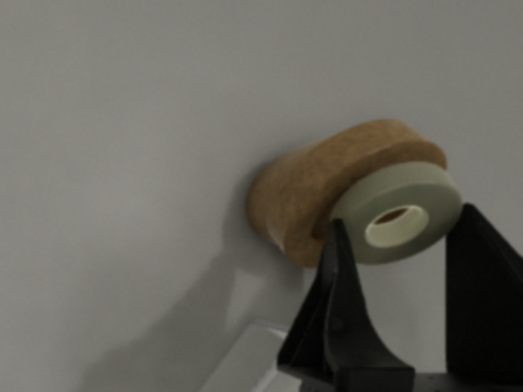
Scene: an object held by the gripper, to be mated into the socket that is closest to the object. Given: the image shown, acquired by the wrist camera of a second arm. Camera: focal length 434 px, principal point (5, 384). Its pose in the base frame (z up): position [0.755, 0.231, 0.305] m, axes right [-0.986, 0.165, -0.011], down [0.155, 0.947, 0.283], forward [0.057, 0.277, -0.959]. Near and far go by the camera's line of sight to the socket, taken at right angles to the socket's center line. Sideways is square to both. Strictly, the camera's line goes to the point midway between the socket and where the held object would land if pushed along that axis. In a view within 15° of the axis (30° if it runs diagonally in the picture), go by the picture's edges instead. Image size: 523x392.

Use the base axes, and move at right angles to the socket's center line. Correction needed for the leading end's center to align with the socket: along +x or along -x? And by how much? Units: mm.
0.0 mm

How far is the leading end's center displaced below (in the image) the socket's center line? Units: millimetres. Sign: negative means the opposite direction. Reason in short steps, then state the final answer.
Leading end at (386, 206), socket at (360, 213)
Gap along the axis ≈ 12.0 mm
Pushed straight in, it lands at (372, 193)
Its miss has a component of 23.2 px toward the top of the picture
Scale that way ≈ 2.5 px/mm
Offset = 23.2 / 2.5 = 9.3 mm
Answer: -9.3

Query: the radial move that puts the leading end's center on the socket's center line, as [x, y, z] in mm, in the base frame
[0.0, 9.5, -7.5]

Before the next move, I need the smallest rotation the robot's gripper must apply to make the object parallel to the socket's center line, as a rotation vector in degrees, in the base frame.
[0, -14, 11]

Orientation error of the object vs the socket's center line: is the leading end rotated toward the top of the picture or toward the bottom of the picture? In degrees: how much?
11° up

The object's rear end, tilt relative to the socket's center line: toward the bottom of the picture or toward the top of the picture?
Down

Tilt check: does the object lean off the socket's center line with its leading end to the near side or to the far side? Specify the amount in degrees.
14° to the far side

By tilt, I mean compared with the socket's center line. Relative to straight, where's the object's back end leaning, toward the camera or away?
It's leaning toward the camera.

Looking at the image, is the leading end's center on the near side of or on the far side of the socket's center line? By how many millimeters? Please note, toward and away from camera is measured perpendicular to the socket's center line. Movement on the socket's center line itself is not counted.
7.8 mm to the near side

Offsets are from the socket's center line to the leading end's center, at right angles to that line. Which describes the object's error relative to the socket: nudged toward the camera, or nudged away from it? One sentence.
It's nudged toward the camera.
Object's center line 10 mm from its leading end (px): (391, 217)
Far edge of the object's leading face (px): (408, 232)
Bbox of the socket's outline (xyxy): [310, 169, 414, 250]
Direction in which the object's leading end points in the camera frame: [0.21, -0.82, 0.54]
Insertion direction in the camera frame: [-0.09, -0.81, 0.58]
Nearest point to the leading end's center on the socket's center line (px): (373, 226)
